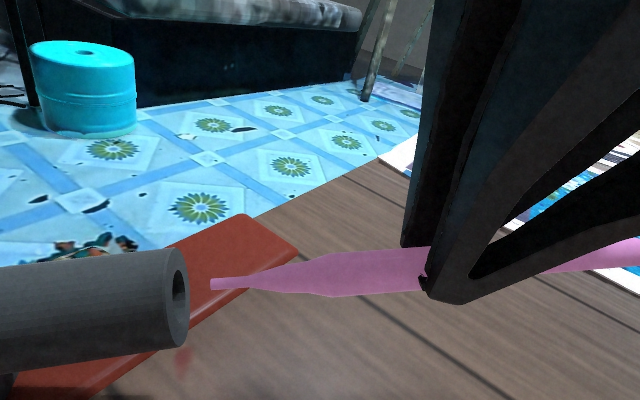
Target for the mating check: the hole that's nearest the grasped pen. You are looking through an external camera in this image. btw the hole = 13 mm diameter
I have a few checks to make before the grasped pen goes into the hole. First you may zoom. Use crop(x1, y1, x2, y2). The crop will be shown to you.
crop(80, 100, 380, 400)
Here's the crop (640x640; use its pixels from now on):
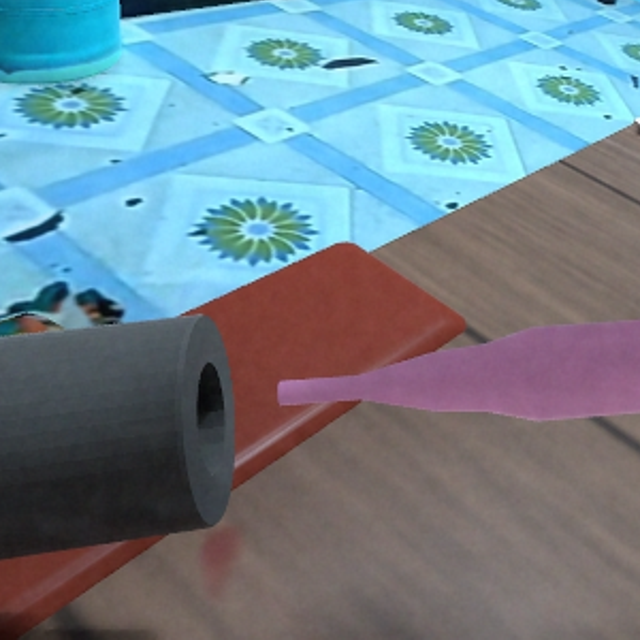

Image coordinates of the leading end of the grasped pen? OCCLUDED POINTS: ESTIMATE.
(280, 393)

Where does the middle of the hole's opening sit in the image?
(211, 417)

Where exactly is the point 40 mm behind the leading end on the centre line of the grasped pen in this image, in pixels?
(616, 366)

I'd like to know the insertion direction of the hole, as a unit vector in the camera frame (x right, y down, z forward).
[-0.98, 0.10, -0.15]

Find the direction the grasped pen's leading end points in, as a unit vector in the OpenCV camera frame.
[-0.99, 0.05, -0.11]

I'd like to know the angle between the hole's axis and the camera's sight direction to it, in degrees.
76°

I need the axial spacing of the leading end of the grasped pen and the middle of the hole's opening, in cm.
0.89 cm

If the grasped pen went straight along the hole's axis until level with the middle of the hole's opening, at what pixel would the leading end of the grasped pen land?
(200, 403)

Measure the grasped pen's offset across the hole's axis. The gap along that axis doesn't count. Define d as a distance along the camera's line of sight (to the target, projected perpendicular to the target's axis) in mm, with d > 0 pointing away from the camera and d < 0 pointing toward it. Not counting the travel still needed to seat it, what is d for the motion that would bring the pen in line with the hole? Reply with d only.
5.0

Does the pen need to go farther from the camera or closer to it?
Farther from the camera, by 5.0 mm.
